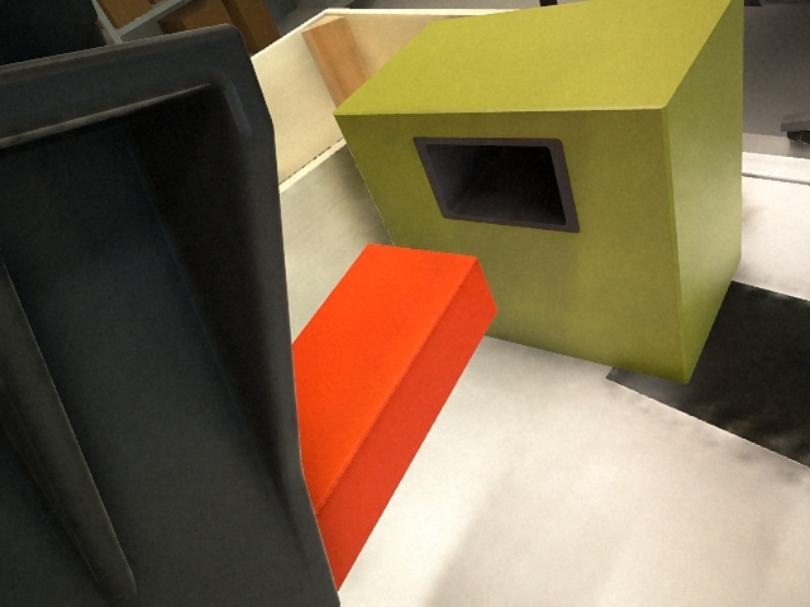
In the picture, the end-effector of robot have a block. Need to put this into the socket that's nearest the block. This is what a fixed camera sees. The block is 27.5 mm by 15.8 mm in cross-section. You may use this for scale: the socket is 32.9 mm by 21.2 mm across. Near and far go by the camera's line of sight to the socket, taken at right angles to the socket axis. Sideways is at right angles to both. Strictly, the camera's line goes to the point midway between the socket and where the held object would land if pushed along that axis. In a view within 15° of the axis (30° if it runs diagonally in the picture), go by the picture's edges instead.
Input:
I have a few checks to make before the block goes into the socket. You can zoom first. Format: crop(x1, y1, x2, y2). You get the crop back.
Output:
crop(150, 0, 640, 490)
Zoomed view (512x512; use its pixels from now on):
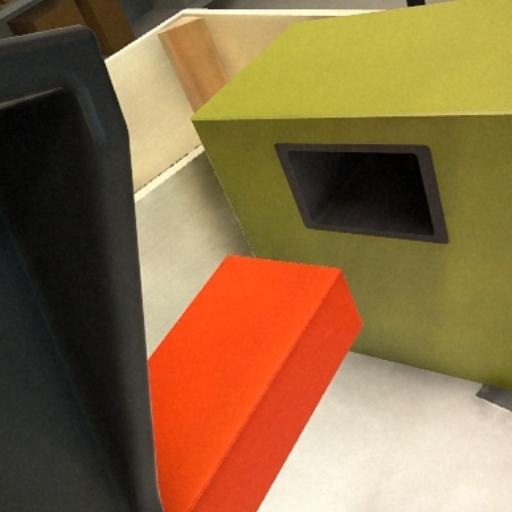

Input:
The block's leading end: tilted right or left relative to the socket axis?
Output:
Left

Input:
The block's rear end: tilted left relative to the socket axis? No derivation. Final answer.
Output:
No

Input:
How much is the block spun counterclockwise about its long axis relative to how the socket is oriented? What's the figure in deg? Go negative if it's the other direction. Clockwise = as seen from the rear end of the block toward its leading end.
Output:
0

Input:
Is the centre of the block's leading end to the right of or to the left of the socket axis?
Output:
Right

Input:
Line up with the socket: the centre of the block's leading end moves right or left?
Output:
Left

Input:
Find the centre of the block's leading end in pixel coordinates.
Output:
(294, 288)

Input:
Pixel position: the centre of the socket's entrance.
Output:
(358, 192)

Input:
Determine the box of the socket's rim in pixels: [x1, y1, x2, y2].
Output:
[286, 150, 435, 236]

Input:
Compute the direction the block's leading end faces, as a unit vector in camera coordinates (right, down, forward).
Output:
[0.49, -0.73, 0.47]

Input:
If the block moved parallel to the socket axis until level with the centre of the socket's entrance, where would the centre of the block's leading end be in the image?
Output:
(365, 195)

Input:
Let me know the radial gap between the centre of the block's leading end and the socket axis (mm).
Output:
2 mm
